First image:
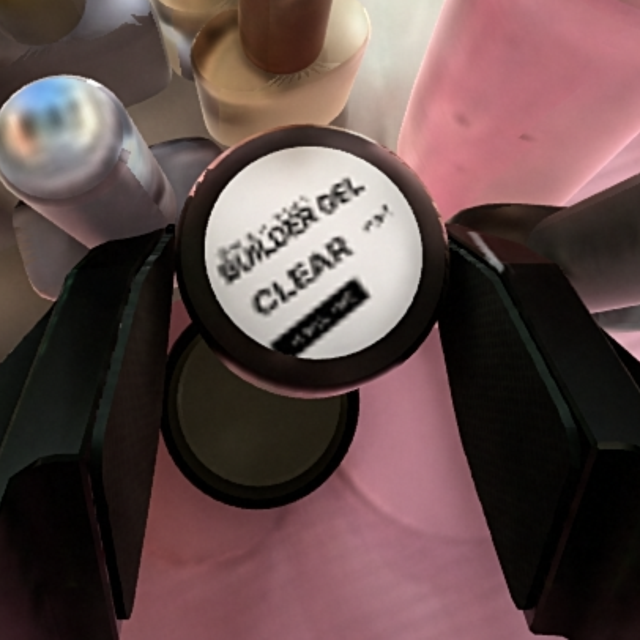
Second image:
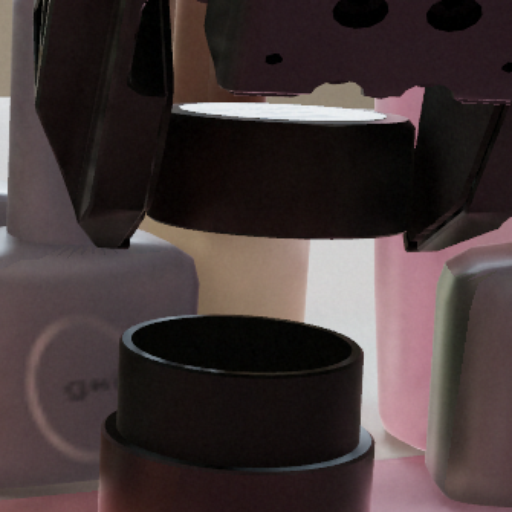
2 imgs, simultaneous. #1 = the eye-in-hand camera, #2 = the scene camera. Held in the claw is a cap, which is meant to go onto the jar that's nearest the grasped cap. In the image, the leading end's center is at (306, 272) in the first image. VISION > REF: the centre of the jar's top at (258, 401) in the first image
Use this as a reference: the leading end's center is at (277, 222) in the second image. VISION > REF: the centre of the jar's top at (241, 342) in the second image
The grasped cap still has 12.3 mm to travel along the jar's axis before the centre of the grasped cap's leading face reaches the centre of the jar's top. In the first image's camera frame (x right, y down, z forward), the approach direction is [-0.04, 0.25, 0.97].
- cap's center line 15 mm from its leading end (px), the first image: (315, 248)
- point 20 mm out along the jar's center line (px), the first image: (258, 411)
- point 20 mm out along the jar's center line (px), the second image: (250, 196)
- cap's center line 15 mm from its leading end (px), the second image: (283, 116)
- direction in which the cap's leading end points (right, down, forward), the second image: [-0.04, 0.99, 0.15]
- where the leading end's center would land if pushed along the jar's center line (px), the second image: (272, 307)
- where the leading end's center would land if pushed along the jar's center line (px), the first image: (301, 281)
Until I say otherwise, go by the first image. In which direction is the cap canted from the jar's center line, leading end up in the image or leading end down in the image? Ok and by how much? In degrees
down, 5.2 deg
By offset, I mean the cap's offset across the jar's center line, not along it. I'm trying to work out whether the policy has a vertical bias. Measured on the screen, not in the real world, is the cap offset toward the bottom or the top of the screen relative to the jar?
Top
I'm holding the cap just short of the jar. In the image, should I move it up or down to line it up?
down
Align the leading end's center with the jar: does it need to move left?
yes
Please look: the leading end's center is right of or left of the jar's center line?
right
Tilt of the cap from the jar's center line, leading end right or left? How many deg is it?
left, 0.4 deg
